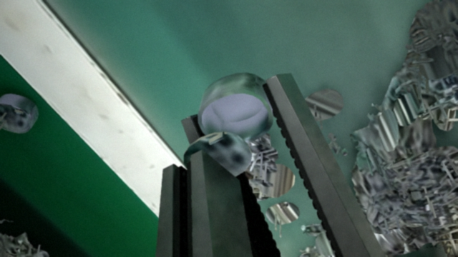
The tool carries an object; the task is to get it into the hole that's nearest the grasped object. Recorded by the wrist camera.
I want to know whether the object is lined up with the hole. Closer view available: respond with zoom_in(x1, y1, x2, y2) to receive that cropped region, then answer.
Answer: zoom_in(140, 70, 310, 240)
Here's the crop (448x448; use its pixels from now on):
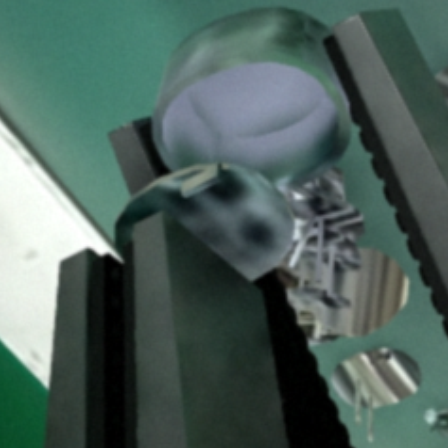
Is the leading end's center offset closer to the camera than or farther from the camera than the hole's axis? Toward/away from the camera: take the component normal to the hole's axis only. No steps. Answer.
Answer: Farther
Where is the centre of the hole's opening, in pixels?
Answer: (250, 131)
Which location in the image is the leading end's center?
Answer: (204, 229)
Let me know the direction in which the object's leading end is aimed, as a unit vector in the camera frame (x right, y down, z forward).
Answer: [0.07, -0.60, 0.79]
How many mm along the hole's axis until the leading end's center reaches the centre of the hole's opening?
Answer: 12.5 mm
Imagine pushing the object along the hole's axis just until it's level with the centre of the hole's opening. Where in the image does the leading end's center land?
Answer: (213, 171)
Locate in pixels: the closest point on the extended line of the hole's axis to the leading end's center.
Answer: (244, 188)
